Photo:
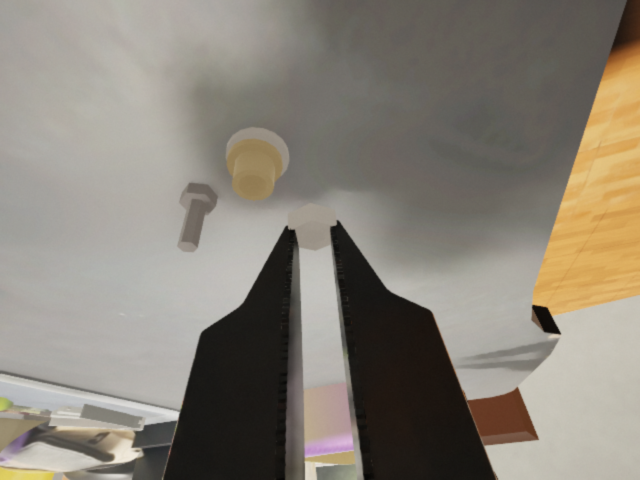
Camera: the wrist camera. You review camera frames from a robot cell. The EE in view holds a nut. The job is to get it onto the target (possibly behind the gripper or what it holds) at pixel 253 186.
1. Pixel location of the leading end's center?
(312,219)
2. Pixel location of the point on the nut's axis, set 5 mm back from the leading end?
(313,236)
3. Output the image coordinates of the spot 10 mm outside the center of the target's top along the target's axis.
(250,217)
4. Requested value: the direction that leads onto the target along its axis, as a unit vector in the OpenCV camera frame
[-0.06, -0.79, 0.61]
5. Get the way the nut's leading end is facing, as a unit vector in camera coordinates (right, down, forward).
[-0.07, -0.84, 0.54]
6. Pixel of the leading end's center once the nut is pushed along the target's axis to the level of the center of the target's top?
(311,201)
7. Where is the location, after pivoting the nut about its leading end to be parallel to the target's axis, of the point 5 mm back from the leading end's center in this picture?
(313,235)
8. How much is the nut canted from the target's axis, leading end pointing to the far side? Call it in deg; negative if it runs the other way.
-4
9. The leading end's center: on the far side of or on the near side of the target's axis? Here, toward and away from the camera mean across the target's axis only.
Far side
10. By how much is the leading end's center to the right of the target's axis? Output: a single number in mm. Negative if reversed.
14
